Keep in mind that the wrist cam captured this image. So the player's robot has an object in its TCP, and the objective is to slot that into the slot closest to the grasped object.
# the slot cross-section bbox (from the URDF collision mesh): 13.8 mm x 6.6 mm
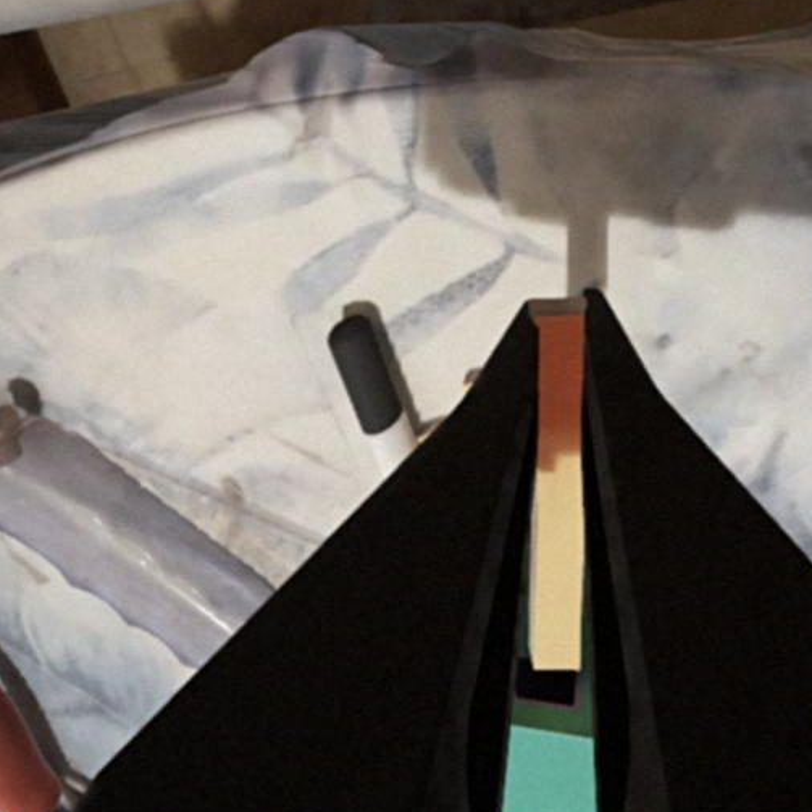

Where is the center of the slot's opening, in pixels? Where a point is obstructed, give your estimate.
(543, 680)
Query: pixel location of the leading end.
(554, 658)
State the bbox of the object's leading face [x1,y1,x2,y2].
[529, 645, 580, 671]
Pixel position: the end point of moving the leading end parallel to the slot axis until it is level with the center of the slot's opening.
(554, 664)
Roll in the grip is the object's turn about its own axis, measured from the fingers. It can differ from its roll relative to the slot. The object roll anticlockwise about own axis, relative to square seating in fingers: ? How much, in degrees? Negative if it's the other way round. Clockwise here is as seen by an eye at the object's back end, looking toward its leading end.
+1
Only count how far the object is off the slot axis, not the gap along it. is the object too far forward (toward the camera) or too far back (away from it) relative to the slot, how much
too far back, 2.5 mm
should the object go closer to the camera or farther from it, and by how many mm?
closer to the camera, 2.5 mm
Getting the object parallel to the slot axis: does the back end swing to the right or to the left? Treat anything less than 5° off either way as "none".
none
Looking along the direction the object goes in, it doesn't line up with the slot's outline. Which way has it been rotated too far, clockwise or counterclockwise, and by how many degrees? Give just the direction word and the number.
counterclockwise 6
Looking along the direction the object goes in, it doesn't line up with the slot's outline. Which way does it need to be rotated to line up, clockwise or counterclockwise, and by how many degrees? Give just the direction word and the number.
clockwise 6
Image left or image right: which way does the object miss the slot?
Image right
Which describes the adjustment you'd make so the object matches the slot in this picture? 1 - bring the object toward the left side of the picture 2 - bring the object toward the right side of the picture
1
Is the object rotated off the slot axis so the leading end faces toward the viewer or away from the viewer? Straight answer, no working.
away
